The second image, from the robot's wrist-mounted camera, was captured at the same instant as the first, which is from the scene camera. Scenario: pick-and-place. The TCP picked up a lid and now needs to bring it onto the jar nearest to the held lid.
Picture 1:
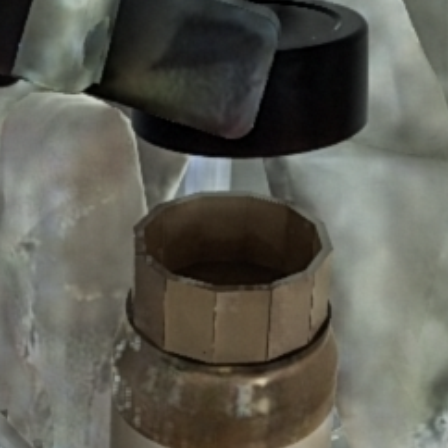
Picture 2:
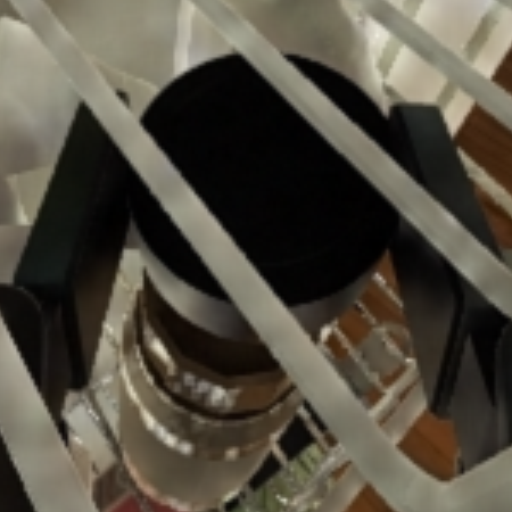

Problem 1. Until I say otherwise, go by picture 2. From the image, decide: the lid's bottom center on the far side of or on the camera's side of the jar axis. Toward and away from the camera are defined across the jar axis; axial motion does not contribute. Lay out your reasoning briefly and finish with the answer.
Picture 2: bottom at (258, 207), jar at (235, 281)
Picture 1: bottom at (250, 117), jar at (233, 236)
Let g be the gap along the axis, d the offset away from picture 2's camera, and s the offset to the right in picture 2
s ≈ 0.4 mm
In picture 2 it looks 12.9 mm out along the axis: 0.42 g + 0.91 d = 12.9
In picture 1 it looks 22.2 mm out along the axis: 0.86 g - 0.16 d - 0.49 s = 22.2
Solving: g = 26.4 mm, d = 2.0 mm
Answer: far side
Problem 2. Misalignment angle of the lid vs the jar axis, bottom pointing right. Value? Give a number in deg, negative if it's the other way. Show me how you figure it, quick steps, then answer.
Bottom at (258, 207)
10 mm back along its center line: (260, 182)
If it were straight, that would be at (267, 177)
The difference has a component of 5.4 px left
At about 5.95 px/mm, that's 5.4 / 5.95 = 0.9 mm
Its rear end leans asin(0.9 / 10) = 5° that way, so its bottom points right
Answer: +5
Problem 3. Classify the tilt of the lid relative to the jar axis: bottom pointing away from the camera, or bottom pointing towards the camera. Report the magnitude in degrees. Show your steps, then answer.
Bottom at (258, 207)
10 mm back along its center line: (260, 182)
If it were straight, that would be at (267, 177)
The difference has a component of 6.3 px towards the camera
At about 5.06 px/mm, that's 6.3 / 5.06 = 1.2 mm
Its rear end leans asin(1.2 / 10) = 7° that way, so its bottom points away from the camera
Answer: 7° away
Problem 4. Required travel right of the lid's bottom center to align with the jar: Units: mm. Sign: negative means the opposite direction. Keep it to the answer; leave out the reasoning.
-0.4
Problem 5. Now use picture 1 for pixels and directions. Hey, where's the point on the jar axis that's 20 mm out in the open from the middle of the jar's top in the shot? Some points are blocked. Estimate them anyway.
(239, 145)
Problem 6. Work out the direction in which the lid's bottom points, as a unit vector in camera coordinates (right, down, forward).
[0.00, 0.96, 0.29]
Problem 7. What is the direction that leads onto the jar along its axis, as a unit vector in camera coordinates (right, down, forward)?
[-0.10, 0.91, 0.40]
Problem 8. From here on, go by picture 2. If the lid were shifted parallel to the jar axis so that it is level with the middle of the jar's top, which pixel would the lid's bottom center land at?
(239, 273)
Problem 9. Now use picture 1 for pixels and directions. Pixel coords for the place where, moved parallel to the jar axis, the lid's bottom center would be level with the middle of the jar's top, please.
(242, 239)
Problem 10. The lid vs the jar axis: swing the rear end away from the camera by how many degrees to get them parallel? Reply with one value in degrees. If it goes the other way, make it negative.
-7
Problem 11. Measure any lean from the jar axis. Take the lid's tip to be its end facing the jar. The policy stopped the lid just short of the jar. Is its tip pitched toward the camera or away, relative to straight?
Its tip is pitched toward the camera.
